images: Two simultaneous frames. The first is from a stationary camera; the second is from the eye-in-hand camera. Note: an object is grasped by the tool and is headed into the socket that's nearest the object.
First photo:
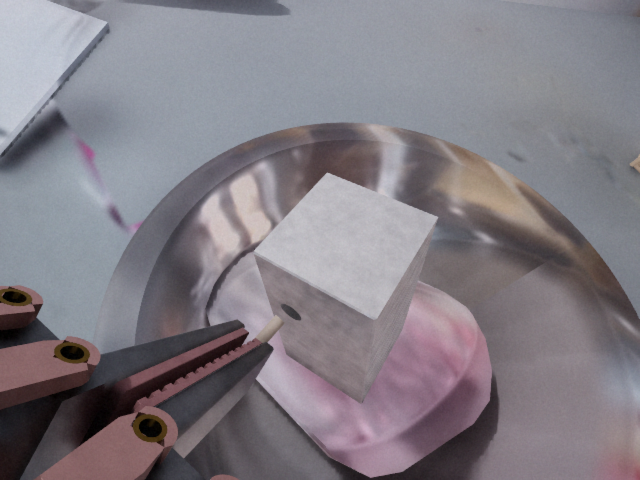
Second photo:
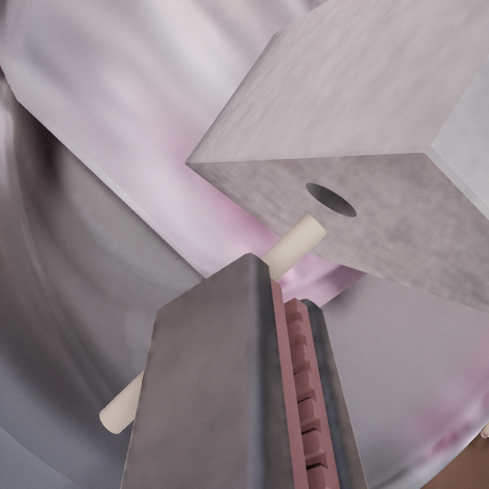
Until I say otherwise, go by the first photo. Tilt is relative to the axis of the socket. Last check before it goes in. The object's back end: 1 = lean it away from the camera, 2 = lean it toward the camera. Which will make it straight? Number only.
2

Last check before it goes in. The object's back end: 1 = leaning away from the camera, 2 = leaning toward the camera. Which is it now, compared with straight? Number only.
1

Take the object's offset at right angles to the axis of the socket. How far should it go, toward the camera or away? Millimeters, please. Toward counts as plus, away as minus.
-1.5 mm

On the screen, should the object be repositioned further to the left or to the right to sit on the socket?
It should be repositioned further to the right.

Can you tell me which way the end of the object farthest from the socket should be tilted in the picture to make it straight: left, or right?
Right
